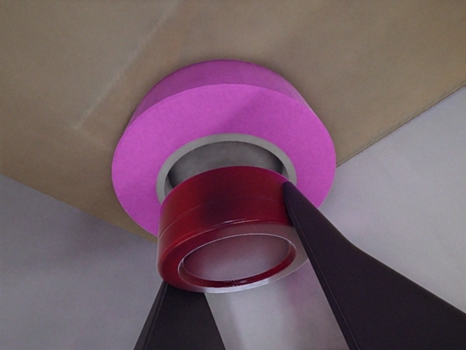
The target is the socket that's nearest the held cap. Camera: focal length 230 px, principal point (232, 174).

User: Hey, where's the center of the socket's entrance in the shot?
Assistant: (227, 193)
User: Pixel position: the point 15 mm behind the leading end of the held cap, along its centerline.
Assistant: (237, 258)
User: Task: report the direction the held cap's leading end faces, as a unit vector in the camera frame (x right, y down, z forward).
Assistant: [-0.15, -0.71, 0.69]
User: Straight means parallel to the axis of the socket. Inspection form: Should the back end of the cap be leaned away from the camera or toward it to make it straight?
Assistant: The back end should be leaned 4.7° toward the camera.
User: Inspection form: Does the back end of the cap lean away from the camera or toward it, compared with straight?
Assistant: The back end leans 4.7° away from the camera.
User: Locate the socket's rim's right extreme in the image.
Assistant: (288, 187)
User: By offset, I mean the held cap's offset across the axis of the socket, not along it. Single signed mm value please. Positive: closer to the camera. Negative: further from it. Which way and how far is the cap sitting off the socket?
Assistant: 2
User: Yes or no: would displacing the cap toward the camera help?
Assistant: No
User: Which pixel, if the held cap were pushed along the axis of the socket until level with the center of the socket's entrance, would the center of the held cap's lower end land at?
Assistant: (228, 189)
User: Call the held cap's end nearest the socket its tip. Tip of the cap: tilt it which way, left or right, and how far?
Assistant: 3.4° to the right
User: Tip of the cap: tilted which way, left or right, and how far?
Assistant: 3.4° to the left
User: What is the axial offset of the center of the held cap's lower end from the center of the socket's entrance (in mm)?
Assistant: 12 mm
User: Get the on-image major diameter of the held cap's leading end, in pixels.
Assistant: 139 px
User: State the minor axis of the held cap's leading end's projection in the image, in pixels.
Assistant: 81 px
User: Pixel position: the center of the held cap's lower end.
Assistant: (230, 214)
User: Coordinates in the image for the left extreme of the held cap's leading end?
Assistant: (161, 225)
